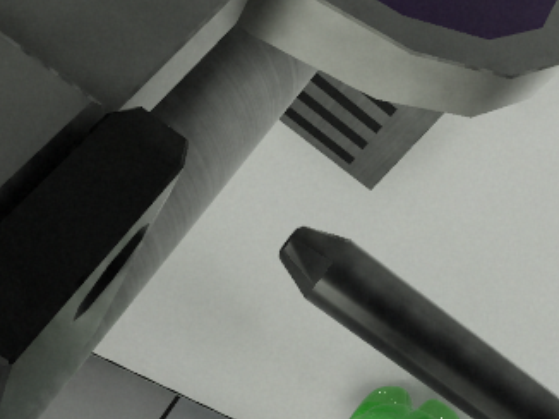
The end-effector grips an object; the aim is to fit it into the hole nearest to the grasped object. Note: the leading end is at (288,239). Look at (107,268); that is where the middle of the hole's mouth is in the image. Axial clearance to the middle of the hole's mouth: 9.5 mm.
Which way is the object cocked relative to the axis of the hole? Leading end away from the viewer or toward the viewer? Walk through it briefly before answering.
Leading end at (288,239)
20 mm back along its center line: (475,377)
If it were straight, that would be at (472,369)
The difference has a component of 8.7 px toward the viewer
At about 3.73 px/mm, that's 8.7 / 3.73 = 2.3 mm
Its back end leans asin(2.3 / 20) = 7° that way, so its leading end points away from the viewer
Answer: away

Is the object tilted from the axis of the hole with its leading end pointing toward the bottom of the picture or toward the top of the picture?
up

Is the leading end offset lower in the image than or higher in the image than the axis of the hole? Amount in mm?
higher, 10.0 mm

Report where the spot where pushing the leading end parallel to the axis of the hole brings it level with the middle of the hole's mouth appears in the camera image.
(185,166)

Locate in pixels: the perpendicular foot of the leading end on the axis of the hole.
(216,337)
